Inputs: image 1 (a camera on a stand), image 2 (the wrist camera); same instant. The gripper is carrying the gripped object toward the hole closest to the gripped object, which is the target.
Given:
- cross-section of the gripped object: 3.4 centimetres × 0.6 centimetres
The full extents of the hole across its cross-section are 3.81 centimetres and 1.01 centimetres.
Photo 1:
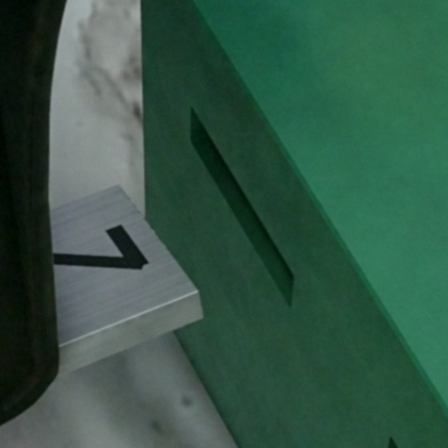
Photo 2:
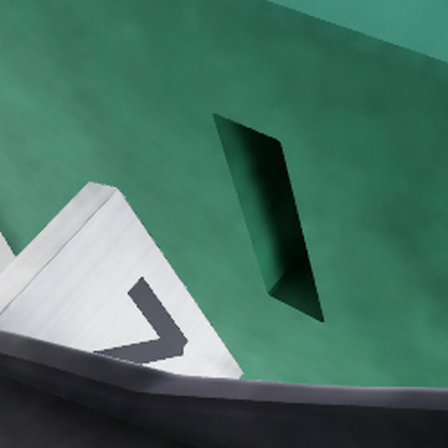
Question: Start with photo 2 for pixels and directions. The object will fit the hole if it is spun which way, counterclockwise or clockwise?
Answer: clockwise
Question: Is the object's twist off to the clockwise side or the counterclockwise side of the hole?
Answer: counterclockwise
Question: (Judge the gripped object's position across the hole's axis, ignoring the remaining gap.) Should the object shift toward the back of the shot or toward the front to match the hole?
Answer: Toward the front
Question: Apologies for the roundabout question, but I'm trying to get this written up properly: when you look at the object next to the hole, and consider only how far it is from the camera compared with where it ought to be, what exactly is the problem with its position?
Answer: It's too far from the camera
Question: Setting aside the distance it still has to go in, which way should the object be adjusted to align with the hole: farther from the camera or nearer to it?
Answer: Nearer
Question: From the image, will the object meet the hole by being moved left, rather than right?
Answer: No
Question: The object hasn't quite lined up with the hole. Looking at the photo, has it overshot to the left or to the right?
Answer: It has overshot to the left.
